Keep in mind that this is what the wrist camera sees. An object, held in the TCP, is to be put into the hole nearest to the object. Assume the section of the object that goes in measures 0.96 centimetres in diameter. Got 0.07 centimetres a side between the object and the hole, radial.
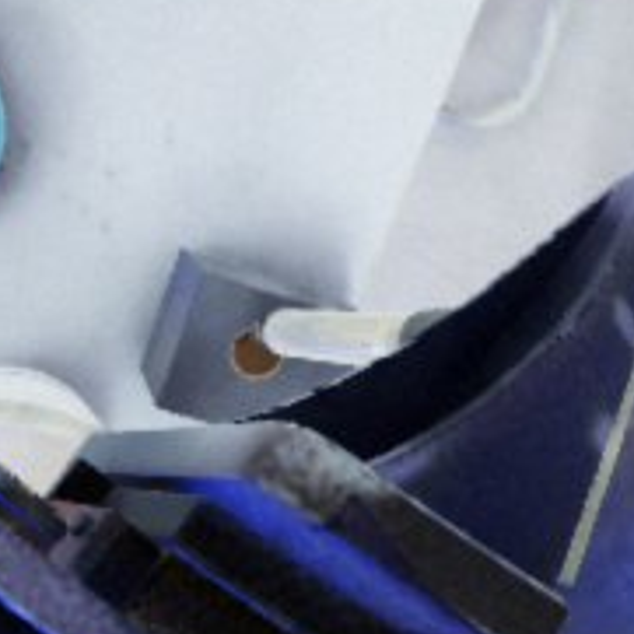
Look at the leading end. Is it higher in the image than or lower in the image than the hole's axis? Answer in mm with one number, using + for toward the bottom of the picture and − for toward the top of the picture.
-5.5
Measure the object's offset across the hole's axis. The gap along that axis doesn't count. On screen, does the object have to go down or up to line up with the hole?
Down
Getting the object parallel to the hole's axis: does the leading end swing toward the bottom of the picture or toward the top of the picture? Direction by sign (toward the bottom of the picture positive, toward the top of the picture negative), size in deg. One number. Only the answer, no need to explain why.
-9.9
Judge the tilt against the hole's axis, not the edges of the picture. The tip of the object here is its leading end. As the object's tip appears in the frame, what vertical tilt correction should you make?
Tip tilted up
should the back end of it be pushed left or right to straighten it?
left
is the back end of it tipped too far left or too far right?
right
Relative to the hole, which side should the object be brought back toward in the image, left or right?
Left
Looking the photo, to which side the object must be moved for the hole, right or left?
Left
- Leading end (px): [268, 330]
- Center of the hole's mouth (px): [256, 353]
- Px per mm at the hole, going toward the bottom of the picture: 4.3
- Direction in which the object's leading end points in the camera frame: [-0.41, 0.21, 0.89]
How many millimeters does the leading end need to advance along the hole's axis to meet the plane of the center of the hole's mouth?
Unclear at this size: probably 0 to 10 mm. A closer look would help.
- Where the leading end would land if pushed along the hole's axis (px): [266, 328]
